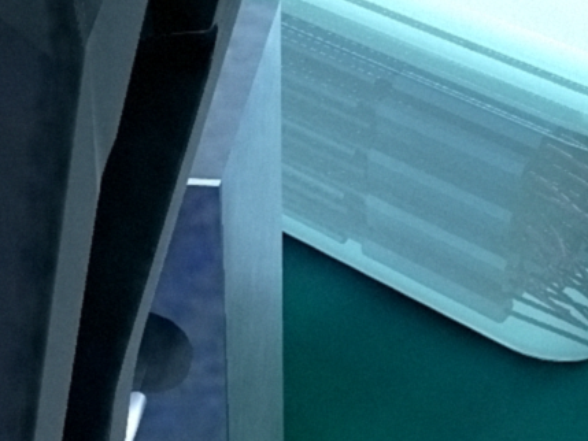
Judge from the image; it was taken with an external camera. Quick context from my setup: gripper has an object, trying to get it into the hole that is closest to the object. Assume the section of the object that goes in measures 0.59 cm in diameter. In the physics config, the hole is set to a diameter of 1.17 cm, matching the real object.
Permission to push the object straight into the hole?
Yes. It's lined up and straight, so push it straight in.
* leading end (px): (137, 397)
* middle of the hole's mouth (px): (145, 352)
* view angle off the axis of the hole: 35°
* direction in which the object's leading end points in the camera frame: [0.12, -0.51, 0.85]
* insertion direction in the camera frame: [0.12, -0.53, 0.84]
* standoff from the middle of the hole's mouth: 7.1 mm
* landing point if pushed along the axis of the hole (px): (148, 365)
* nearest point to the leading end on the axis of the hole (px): (134, 385)
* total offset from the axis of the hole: 1.8 mm
